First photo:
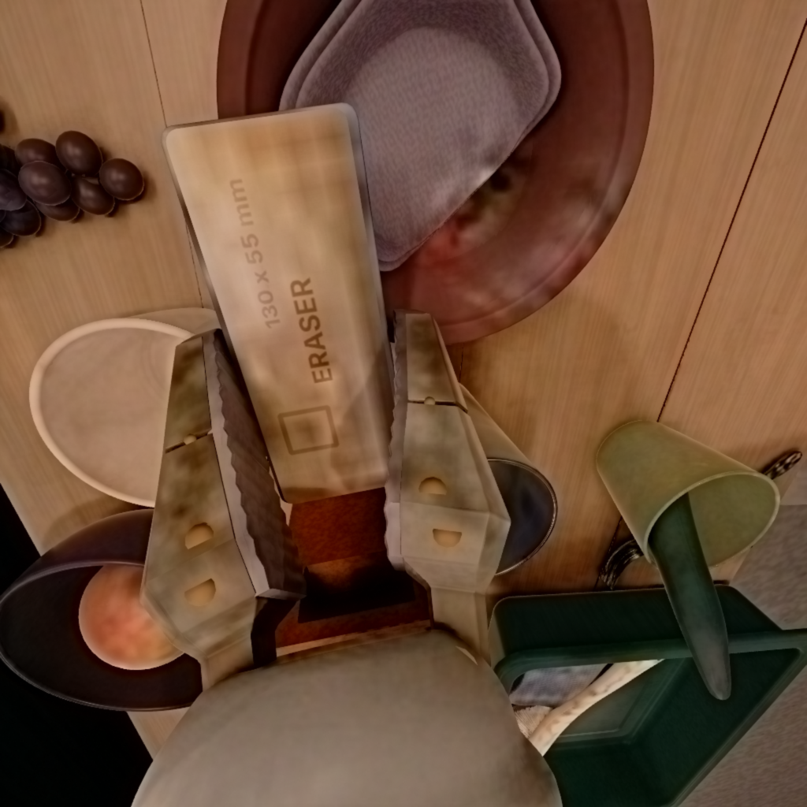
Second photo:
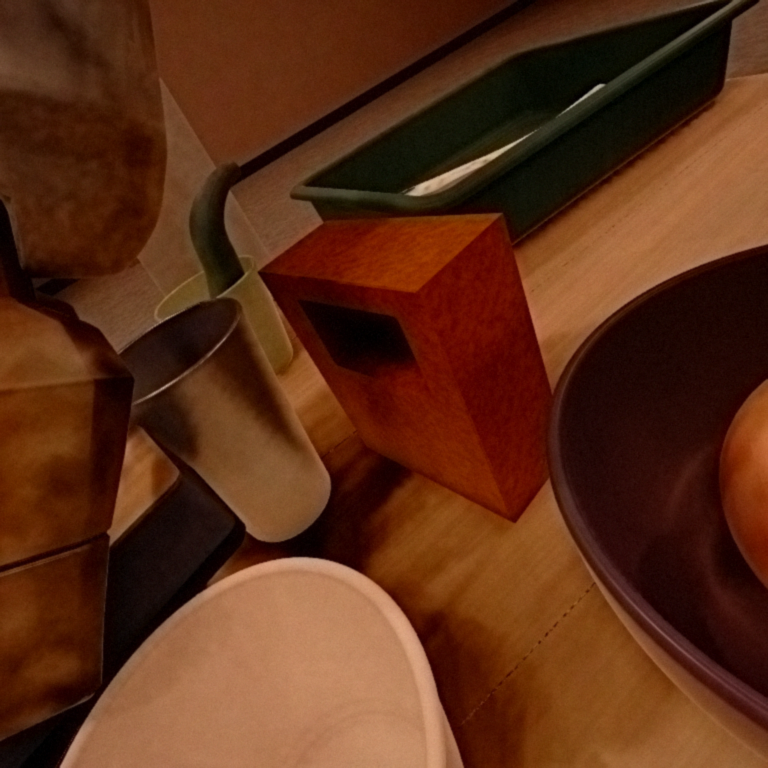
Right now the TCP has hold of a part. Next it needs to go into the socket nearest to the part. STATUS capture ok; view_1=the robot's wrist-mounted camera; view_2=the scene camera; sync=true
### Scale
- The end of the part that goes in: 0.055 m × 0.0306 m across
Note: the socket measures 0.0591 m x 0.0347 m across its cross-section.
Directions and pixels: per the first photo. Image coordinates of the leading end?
(349, 473)
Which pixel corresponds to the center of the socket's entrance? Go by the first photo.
(356, 582)
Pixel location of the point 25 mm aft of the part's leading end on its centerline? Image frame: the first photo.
(337, 424)
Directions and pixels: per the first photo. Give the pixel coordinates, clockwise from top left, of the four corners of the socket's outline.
(304, 566), (407, 546), (415, 600), (297, 624)
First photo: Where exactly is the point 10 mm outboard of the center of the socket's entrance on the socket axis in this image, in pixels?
(352, 569)
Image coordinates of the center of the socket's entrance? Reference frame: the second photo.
(360, 345)
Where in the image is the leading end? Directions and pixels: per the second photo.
(189, 471)
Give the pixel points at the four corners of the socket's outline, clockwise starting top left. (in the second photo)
(296, 298), (396, 316), (434, 398), (336, 365)
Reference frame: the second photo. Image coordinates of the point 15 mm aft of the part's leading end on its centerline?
(154, 507)
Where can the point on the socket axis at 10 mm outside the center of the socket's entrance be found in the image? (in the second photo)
(341, 362)
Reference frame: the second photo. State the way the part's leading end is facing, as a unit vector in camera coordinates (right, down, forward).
[0.63, -0.71, 0.32]
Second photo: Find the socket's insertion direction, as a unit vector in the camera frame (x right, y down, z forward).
[0.66, -0.65, 0.38]
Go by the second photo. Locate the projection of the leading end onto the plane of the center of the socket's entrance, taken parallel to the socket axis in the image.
(341, 338)
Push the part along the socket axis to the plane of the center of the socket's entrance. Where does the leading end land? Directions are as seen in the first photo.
(378, 579)
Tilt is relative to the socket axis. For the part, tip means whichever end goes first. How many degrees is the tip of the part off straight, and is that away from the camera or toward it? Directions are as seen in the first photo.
5°, toward the camera
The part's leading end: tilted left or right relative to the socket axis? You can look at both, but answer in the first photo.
left
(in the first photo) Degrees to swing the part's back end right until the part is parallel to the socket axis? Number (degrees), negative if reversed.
-2
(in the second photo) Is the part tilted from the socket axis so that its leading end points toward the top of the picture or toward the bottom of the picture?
up
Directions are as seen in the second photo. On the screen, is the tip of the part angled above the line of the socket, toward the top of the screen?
Yes
